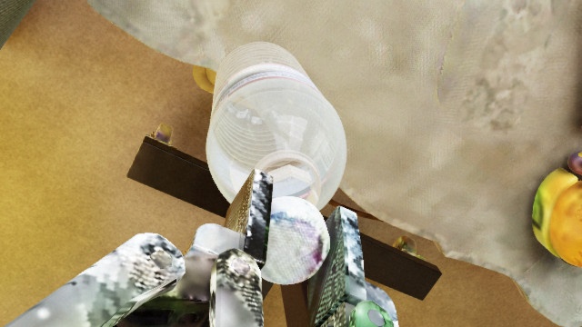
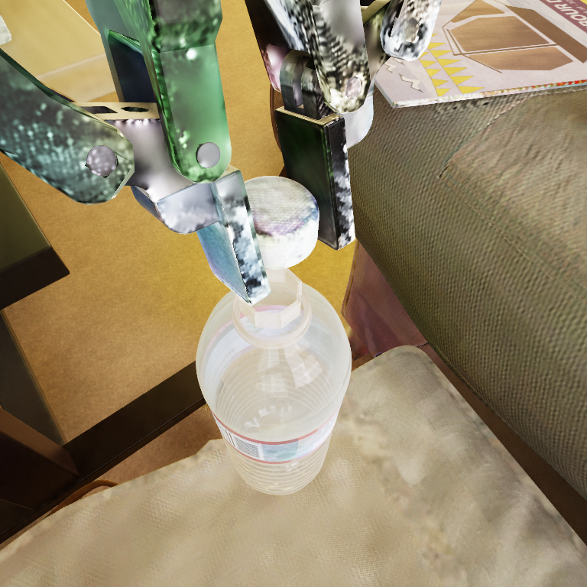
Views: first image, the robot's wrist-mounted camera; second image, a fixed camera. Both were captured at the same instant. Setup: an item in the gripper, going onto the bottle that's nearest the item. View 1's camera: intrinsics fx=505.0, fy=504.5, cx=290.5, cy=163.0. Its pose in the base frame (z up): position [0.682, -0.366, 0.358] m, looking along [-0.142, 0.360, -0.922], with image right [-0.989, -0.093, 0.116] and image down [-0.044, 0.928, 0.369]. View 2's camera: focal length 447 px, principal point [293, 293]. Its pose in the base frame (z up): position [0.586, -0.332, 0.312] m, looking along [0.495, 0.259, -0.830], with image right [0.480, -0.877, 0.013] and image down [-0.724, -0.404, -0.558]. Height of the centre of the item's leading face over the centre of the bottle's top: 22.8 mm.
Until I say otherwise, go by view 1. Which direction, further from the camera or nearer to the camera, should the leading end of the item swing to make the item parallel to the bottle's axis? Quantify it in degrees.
nearer, 1°
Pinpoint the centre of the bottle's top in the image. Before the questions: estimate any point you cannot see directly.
[289, 199]
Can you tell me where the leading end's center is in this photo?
[285, 233]
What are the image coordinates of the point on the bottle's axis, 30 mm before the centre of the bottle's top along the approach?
[300, 241]
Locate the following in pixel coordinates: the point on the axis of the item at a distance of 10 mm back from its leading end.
[288, 248]
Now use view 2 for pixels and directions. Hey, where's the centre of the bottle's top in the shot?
[270, 289]
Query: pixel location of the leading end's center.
[271, 233]
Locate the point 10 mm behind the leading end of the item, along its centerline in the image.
[270, 208]
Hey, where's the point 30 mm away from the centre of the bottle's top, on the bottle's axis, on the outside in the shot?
[267, 227]
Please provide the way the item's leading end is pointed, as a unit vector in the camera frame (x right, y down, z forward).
[-0.04, 0.55, 0.83]
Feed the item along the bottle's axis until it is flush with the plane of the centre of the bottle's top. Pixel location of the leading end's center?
[273, 279]
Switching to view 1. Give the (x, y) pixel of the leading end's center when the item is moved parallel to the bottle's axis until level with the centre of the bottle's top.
[278, 202]
